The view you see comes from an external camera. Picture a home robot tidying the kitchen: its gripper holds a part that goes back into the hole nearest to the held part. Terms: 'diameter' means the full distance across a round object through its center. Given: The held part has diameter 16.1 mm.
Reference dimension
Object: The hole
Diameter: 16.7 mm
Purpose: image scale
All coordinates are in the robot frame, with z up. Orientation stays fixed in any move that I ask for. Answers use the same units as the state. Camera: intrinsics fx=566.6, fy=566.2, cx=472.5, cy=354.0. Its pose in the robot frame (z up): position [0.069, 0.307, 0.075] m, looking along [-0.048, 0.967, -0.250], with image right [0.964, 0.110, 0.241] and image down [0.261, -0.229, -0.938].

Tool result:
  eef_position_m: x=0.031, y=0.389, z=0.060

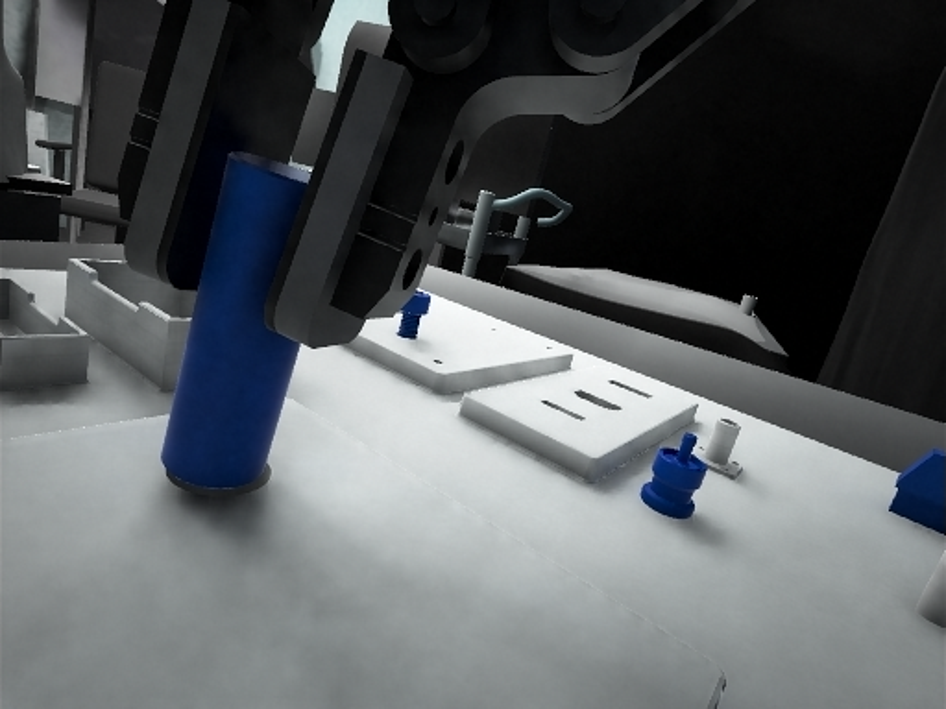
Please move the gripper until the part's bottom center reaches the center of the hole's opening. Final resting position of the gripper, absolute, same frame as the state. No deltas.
x=0.030, y=0.393, z=0.057

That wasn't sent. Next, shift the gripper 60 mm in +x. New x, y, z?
x=0.091, y=0.389, z=0.060
